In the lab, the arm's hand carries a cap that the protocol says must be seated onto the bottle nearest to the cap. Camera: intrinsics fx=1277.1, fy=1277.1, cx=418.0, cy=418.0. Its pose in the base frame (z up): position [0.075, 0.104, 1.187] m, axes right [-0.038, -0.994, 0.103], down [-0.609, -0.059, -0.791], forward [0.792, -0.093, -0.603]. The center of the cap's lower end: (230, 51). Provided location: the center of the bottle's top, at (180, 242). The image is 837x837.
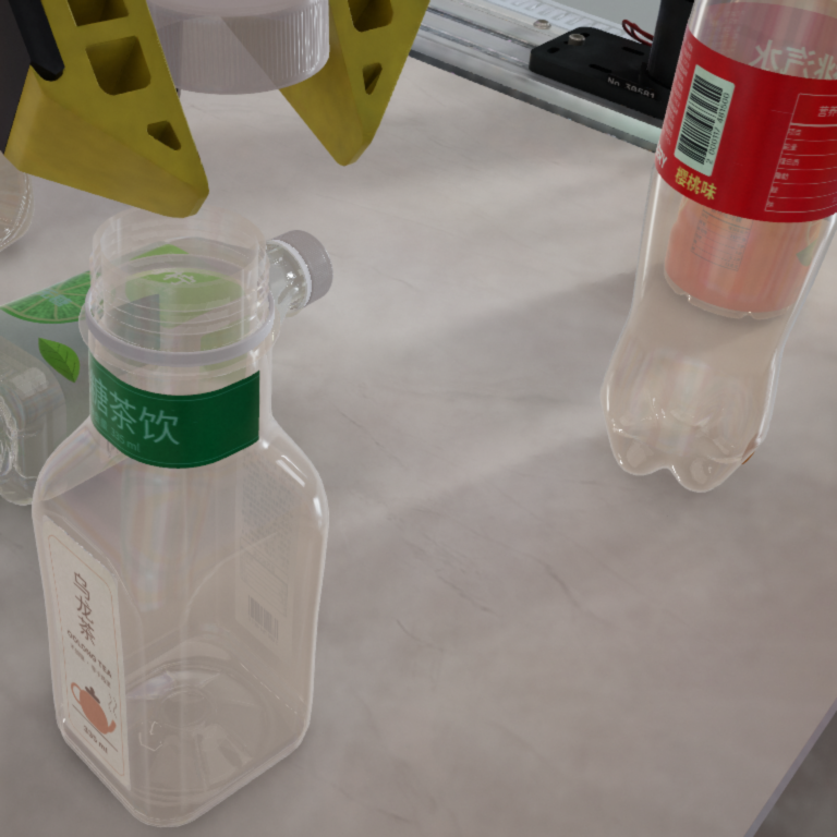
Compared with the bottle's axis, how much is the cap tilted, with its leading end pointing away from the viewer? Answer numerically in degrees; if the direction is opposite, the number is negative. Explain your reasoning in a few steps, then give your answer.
If it were straight, the cap would be seen about 68° from end-on
It's seen about 67° from end-on
Its top leans 68 - 67 = 1° toward the viewer, so its leading end points away from the viewer
So: 1
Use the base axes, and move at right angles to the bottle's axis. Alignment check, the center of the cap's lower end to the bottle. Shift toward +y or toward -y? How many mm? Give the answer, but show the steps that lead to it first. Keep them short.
Move to the right ≈ -10.1 mm, along [0.09, -1.00, 0.00]
Move away from the viewer ≈ -18.2 mm, along [1.00, 0.09, 0.00]
y: -10.1 × -1.0 + -18.2 × 0.09 = 8.5 mm
So: 8.5 mm +y
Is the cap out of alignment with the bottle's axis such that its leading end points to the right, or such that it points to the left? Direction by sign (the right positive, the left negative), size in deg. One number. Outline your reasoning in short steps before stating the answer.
Leading end at (230, 51)
10 mm back along its center line: (228, 3)
If it were straight, that would be at (231, 3)
The difference has a component of 3.1 px to the left
At about 5.07 px/mm, that's 3.1 / 5.07 = 0.6 mm
Its top leans asin(0.6 / 10) = 3° that way, so its leading end points to the right
So: 3
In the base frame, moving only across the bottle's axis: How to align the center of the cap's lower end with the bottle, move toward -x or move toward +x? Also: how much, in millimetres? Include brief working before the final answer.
Move to the right ≈ -10.1 mm, along [0.09, -1.00, 0.00]
Move away from the viewer ≈ -18.2 mm, along [1.00, 0.09, 0.00]
x: -10.1 × 0.09 + -18.2 × 1.0 = -19.1 mm
So: 19.1 mm -x
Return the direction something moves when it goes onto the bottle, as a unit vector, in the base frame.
[0.00, 0.00, -1.00]
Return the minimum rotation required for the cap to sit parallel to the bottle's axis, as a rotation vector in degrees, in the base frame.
[3, 2, 0]
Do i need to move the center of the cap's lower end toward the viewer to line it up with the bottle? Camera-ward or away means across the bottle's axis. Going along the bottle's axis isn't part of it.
yes
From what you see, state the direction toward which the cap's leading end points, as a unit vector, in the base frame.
[0.03, -0.06, -1.00]
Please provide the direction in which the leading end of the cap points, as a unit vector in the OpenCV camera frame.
[-0.05, 0.77, 0.63]
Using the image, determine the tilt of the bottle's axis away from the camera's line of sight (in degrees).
60
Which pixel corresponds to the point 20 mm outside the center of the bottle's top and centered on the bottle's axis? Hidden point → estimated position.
(179, 154)
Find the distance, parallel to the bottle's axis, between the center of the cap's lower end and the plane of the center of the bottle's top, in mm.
34.4 mm
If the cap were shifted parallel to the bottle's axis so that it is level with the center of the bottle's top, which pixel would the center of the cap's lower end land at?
(228, 201)
